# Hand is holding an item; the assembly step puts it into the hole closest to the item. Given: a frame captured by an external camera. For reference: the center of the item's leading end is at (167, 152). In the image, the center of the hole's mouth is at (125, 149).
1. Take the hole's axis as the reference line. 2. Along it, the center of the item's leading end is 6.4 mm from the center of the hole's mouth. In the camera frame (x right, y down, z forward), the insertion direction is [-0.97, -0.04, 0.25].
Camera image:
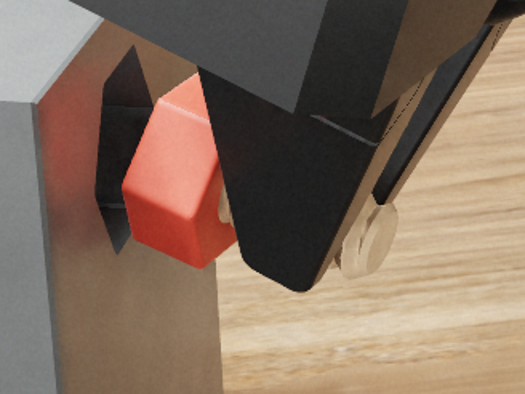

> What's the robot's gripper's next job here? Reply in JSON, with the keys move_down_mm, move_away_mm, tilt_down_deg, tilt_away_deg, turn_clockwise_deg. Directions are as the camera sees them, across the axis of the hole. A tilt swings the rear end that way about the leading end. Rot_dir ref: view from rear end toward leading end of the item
{"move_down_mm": -0.1, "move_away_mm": 0.0, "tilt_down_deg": -19, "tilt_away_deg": 8, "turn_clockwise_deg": 0}
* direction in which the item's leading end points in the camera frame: [-0.86, -0.35, 0.37]
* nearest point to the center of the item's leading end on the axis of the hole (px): (167, 151)
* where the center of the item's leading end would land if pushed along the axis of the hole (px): (125, 150)
